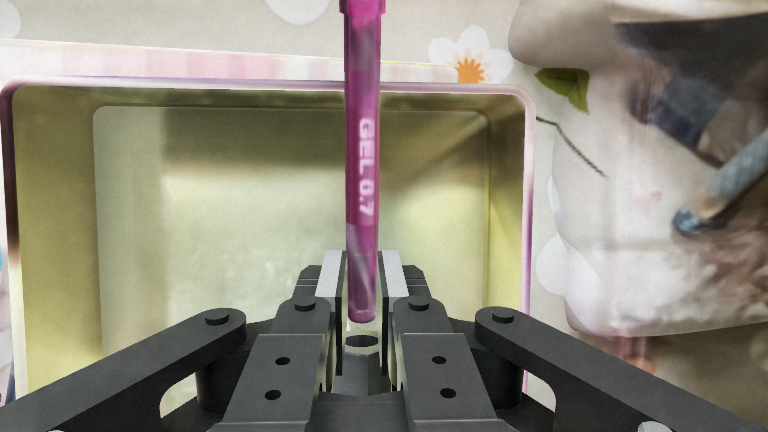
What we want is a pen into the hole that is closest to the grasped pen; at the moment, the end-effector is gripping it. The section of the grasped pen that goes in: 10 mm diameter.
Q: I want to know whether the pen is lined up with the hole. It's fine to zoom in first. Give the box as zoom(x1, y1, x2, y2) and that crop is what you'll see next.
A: zoom(300, 190, 460, 350)
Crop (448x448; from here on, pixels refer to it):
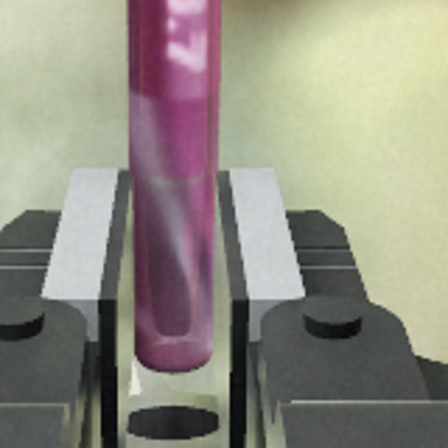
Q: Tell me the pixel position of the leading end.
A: [173, 359]
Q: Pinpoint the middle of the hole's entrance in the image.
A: [171, 422]
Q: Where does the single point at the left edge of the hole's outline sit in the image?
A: [119, 422]
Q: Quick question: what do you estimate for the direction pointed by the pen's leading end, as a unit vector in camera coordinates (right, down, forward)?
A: [-0.02, 0.95, 0.32]
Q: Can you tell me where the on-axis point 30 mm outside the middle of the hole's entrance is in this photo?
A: [171, 165]
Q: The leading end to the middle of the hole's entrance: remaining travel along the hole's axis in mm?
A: 6.9 mm
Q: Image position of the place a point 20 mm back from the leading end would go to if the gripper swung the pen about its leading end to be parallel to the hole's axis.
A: [173, 189]
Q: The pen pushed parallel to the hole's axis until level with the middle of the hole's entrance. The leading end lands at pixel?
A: [173, 416]
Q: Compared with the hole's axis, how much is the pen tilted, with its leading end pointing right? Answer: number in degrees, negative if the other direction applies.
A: 0
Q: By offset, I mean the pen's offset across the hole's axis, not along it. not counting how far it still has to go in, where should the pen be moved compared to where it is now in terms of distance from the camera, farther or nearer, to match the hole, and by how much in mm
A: nearer, 1.9 mm
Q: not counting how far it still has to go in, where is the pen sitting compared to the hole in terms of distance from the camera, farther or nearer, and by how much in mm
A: farther, 1.9 mm
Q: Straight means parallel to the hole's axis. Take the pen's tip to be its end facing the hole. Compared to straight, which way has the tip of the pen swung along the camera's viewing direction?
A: Away from the camera
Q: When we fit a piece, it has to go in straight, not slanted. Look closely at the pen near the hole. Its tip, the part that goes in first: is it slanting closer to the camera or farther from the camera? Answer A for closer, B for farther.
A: B
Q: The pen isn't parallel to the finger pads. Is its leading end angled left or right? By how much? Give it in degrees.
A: 0 deg
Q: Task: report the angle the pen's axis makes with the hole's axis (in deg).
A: 14
